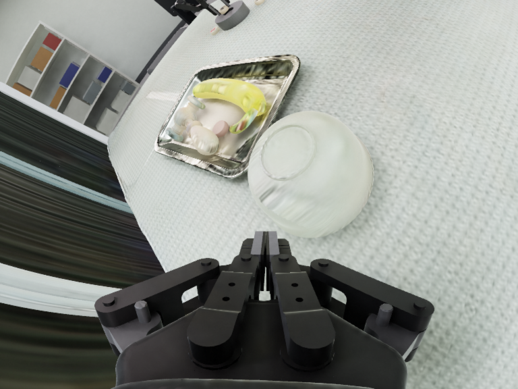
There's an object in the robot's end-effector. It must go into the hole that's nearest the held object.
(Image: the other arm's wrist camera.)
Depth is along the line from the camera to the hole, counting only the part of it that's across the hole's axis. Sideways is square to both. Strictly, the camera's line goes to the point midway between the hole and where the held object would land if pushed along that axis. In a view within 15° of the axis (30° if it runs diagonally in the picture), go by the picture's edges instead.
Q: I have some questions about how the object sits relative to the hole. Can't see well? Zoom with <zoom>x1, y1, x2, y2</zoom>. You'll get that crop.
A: <zoom>180, 0, 280, 100</zoom>
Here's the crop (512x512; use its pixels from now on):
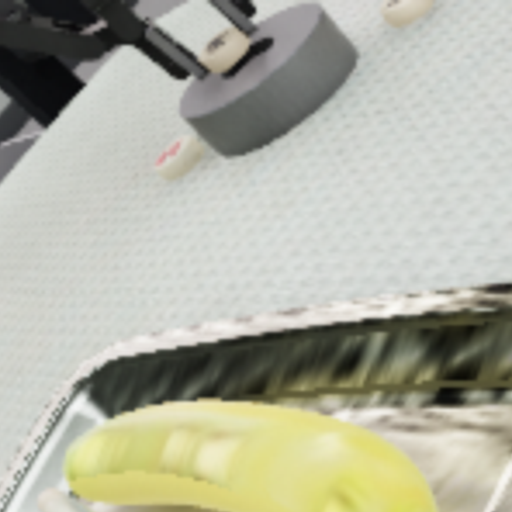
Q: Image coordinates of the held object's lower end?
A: (232, 56)
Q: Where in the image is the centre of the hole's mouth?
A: (247, 57)
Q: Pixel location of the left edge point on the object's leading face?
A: (214, 74)
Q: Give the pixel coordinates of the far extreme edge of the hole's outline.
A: (241, 51)
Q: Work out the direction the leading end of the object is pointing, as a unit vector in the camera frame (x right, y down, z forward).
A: [0.61, 0.24, 0.76]
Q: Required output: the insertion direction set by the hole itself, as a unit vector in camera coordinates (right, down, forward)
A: [0.55, 0.32, 0.77]
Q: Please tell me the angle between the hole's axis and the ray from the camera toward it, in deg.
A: 73°
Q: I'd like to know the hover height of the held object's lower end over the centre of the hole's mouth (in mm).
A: 4.1 mm
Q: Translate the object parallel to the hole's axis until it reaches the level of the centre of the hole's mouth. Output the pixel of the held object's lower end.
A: (238, 62)
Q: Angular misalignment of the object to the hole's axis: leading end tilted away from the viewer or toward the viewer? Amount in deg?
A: away, 2°
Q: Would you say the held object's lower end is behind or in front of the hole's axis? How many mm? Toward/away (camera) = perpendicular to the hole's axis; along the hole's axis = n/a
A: Unclear from this view: probably between 4.0 mm in front and 20.0 mm behind. I'd look again from closer, or from another side.
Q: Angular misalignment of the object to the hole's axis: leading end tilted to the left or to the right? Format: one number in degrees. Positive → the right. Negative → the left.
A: 5
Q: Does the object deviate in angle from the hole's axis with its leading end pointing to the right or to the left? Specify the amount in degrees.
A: right, 5°
